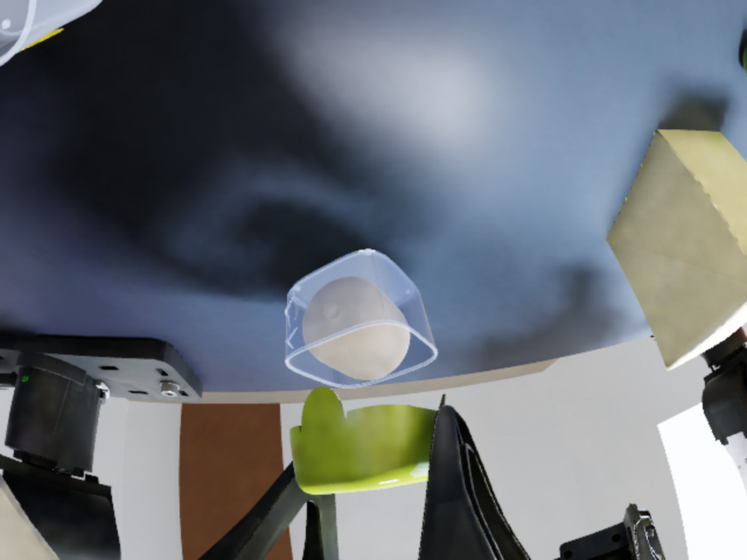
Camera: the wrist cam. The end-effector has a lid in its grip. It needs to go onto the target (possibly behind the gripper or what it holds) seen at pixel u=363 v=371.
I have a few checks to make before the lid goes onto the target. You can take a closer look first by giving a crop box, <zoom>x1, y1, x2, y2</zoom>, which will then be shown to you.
<zoom>270, 350, 470, 550</zoom>
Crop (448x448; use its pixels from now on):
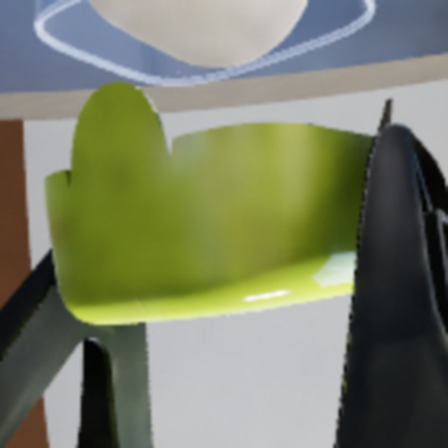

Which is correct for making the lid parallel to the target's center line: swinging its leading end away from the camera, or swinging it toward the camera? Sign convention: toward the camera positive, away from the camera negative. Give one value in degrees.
-1

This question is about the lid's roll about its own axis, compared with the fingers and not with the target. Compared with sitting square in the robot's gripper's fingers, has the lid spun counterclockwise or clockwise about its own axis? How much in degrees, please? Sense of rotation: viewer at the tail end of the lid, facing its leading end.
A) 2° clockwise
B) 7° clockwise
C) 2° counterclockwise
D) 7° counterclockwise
D
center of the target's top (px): [210, 48]
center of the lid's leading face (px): [217, 108]
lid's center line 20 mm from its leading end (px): [236, 239]
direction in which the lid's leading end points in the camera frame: [-0.14, -0.81, 0.58]
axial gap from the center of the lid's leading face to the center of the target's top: 10 mm
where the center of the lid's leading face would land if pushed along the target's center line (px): [208, 48]
